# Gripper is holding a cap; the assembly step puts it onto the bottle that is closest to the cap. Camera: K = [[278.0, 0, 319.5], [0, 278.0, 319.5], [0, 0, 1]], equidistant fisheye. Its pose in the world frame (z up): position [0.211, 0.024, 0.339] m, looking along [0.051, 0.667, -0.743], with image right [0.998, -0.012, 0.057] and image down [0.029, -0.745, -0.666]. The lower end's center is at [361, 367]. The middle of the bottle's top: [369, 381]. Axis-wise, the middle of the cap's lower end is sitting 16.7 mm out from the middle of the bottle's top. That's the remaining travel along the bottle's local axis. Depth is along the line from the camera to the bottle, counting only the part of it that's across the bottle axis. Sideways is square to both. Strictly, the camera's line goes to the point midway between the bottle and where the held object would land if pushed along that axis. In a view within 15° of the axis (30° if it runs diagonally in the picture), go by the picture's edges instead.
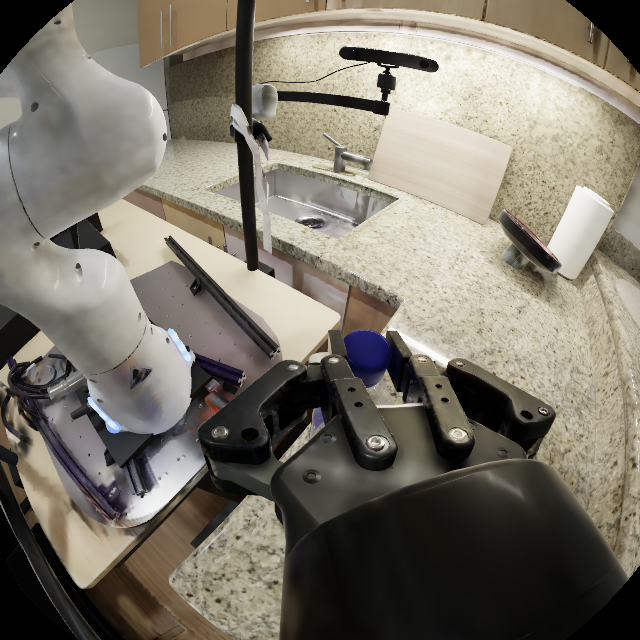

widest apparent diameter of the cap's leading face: 47 px
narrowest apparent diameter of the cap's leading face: 40 px
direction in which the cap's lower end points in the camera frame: [-0.03, 0.64, 0.77]
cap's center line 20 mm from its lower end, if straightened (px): [367, 348]
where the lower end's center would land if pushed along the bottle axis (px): [356, 380]
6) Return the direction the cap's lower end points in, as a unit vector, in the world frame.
[0.02, 0.04, -1.00]
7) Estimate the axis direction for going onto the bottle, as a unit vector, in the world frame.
[0.00, 0.00, -1.00]
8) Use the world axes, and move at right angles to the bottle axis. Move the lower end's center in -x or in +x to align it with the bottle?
+x
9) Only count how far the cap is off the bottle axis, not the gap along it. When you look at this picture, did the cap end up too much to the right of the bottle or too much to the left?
left
